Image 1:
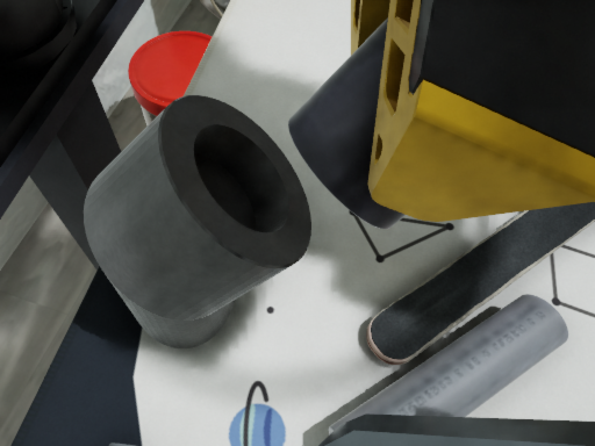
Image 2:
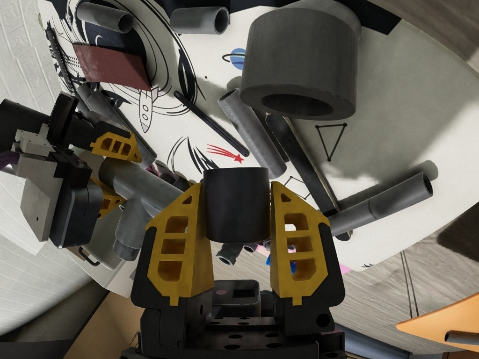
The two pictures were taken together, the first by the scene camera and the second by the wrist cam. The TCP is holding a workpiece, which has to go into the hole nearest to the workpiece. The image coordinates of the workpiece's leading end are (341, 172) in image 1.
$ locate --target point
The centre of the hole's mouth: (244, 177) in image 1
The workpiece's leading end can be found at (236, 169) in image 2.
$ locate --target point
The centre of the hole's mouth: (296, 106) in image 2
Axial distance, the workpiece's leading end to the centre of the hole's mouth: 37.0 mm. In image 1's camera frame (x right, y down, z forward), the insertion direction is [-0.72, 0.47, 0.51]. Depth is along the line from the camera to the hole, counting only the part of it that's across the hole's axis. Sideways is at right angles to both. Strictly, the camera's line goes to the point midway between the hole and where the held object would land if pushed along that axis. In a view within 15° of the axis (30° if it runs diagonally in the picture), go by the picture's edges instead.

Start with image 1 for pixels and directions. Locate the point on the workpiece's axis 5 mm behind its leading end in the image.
(357, 157)
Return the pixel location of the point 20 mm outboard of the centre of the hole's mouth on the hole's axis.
(291, 140)
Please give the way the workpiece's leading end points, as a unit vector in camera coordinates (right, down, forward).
[-0.69, 0.62, 0.39]
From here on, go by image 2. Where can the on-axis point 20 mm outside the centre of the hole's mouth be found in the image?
(292, 144)
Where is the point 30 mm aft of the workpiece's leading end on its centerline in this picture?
(238, 226)
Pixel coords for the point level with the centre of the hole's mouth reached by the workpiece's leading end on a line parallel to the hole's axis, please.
(246, 100)
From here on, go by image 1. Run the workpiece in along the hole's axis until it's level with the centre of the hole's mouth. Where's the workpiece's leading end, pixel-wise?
(237, 243)
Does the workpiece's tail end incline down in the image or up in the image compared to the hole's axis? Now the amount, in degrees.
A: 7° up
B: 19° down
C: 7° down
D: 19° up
A
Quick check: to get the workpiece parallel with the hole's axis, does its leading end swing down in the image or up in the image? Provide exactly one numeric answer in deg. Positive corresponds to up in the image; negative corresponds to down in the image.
7
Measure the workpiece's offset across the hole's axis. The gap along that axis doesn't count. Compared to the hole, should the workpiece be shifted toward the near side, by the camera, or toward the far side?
Toward the far side, 22.9 mm.
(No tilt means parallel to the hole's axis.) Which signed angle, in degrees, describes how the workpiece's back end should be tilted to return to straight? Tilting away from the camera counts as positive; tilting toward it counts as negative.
-9°
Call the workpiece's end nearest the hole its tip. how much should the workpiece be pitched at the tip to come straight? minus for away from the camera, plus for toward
-9°
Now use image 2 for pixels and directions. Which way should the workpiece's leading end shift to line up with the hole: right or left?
right
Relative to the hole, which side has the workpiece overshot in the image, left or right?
Left
